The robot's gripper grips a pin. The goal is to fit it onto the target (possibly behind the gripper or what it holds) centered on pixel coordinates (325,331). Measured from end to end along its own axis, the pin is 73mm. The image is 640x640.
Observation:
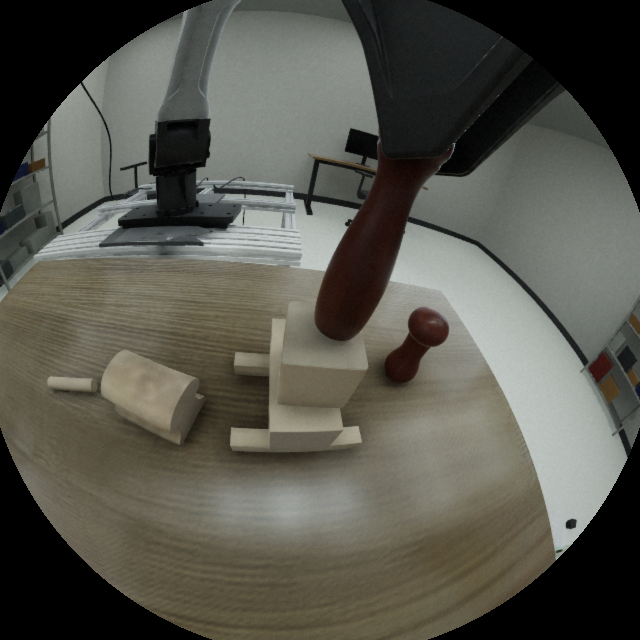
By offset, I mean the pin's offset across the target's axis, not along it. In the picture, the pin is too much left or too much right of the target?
Too much right
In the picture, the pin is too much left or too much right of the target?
Too much right
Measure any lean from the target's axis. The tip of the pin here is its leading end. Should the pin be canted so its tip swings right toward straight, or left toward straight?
Right
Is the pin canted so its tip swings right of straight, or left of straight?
Left
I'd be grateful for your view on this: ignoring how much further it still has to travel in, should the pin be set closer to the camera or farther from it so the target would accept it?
closer
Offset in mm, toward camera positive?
-3.8 mm
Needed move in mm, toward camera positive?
3.8 mm
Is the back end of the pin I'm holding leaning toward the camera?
Yes.
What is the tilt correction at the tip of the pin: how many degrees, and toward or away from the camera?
2.8° toward the camera
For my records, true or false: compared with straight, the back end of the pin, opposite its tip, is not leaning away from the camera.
True
